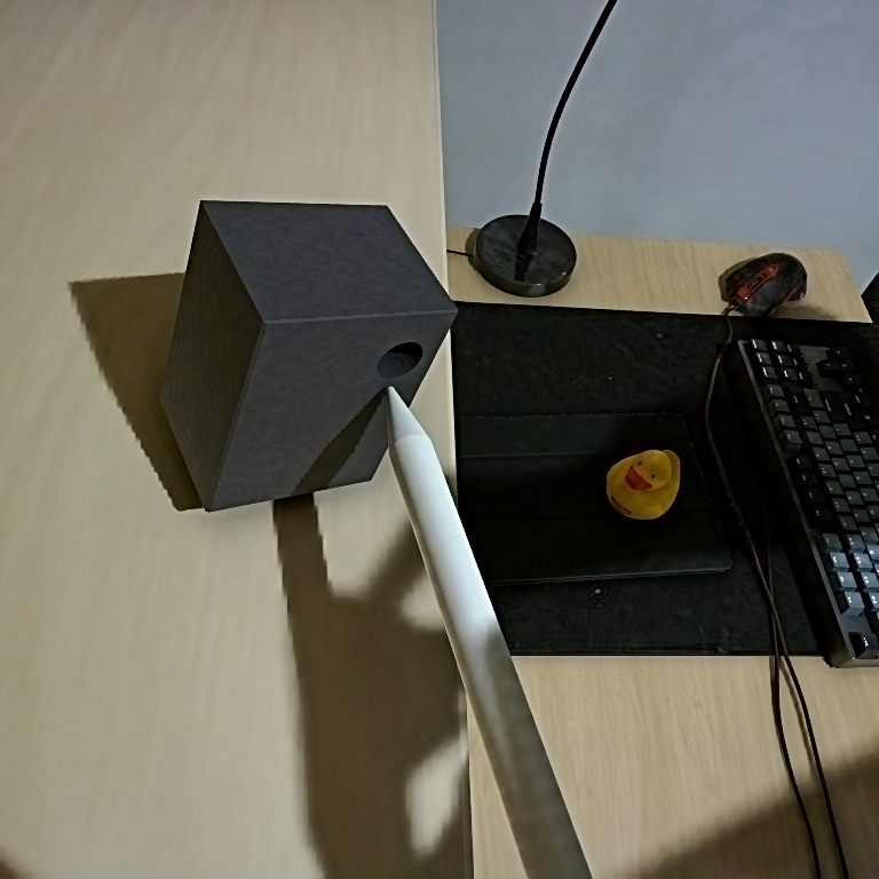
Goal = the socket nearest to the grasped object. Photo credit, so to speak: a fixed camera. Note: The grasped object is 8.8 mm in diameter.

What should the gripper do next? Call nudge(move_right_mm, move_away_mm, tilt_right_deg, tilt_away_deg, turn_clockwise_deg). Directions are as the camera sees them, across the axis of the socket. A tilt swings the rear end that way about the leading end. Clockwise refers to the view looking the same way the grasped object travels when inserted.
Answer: nudge(4.9, -5.3, 8, 9, 0)
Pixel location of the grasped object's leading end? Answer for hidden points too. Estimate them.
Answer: (389, 388)
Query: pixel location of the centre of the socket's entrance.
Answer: (400, 360)
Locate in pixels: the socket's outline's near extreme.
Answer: (392, 347)
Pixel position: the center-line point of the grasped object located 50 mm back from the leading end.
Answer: (460, 592)
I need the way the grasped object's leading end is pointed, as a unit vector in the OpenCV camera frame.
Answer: [-0.29, -0.75, 0.59]
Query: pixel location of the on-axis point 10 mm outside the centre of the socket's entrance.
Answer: (421, 396)
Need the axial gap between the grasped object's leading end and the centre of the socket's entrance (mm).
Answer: 1.0 mm
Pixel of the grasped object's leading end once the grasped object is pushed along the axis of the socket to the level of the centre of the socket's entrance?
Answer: (387, 384)
